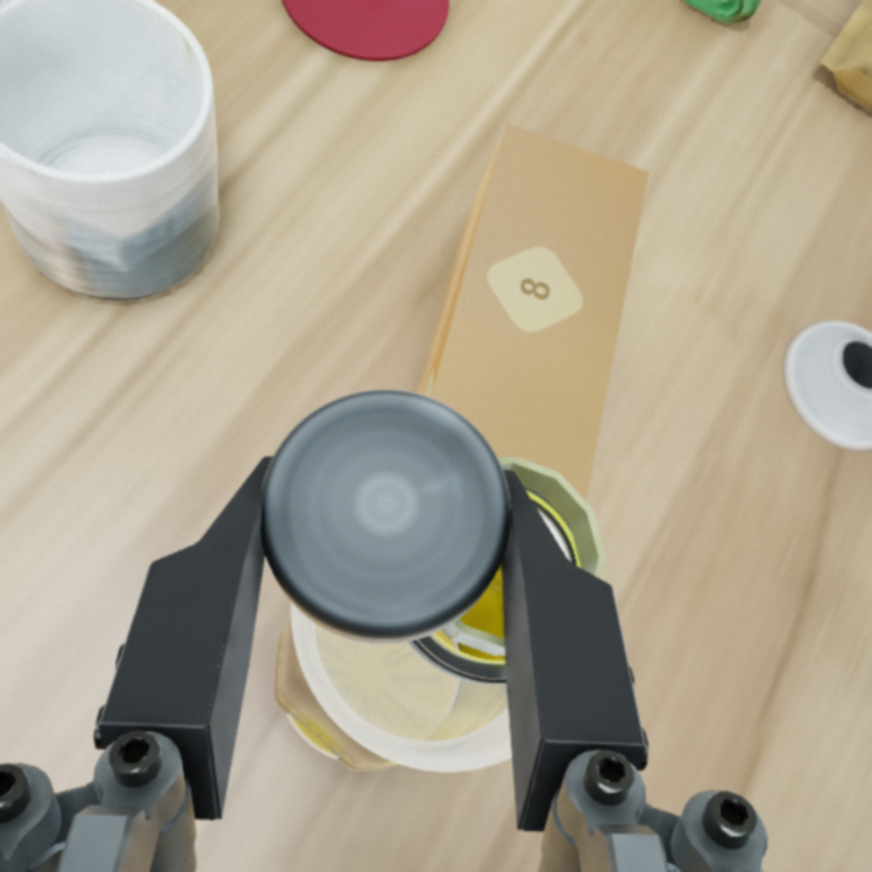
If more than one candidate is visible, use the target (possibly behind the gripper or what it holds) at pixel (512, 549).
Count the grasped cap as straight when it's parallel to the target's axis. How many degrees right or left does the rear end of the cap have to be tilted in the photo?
8° right.
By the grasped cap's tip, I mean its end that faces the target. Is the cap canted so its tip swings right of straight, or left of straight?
Right
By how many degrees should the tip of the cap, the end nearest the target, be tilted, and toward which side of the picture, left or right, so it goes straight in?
8° to the left
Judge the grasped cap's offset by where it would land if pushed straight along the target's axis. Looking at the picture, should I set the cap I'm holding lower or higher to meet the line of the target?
lower
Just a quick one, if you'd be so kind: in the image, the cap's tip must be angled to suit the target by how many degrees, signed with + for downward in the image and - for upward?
+3°
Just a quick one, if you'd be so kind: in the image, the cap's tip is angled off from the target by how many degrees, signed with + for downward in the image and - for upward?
-3°
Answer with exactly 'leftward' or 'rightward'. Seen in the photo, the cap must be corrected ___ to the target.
rightward
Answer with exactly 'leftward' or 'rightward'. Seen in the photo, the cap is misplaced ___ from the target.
leftward
